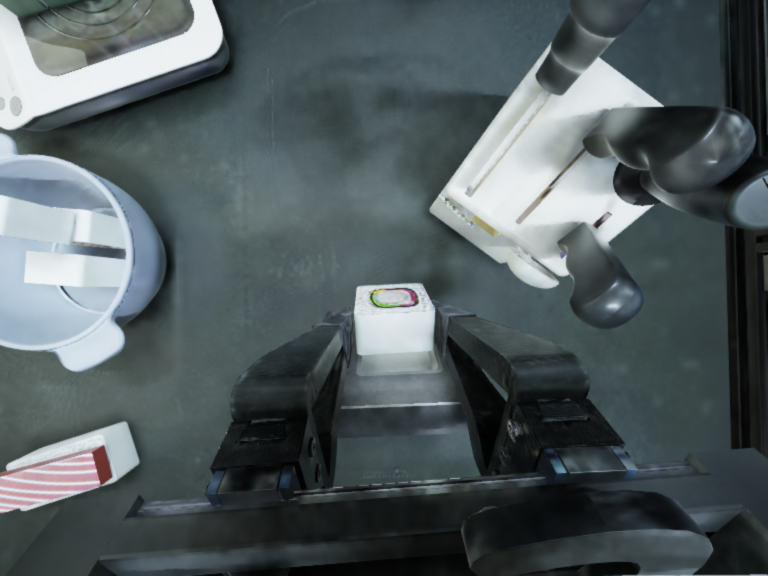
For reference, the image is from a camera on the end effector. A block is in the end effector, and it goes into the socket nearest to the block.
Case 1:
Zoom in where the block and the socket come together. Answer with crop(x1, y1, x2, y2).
crop(310, 260, 460, 410)
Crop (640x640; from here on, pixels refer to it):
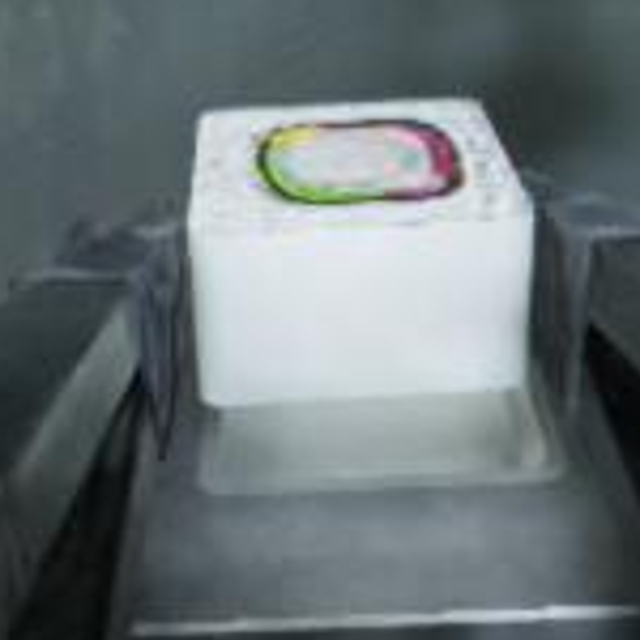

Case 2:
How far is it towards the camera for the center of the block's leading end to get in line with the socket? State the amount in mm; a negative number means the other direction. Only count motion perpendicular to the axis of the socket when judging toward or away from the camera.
-1.7

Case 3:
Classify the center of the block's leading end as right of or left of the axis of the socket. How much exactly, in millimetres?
2.6 mm left

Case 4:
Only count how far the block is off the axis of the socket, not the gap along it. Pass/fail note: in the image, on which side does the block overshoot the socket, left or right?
Left

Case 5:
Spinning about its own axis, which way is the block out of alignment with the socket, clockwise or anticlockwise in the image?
It's out anticlockwise.

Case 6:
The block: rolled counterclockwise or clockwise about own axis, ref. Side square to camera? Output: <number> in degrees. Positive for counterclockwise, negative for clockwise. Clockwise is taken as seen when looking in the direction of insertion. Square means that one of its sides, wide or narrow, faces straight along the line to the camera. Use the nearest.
5
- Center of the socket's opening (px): (373, 374)
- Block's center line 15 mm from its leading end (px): (351, 208)
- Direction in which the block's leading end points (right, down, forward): [0.02, 0.92, 0.39]
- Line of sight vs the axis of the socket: 54°
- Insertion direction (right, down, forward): [0.03, 0.91, 0.41]
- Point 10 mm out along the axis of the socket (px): (372, 310)
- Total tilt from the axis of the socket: 1°
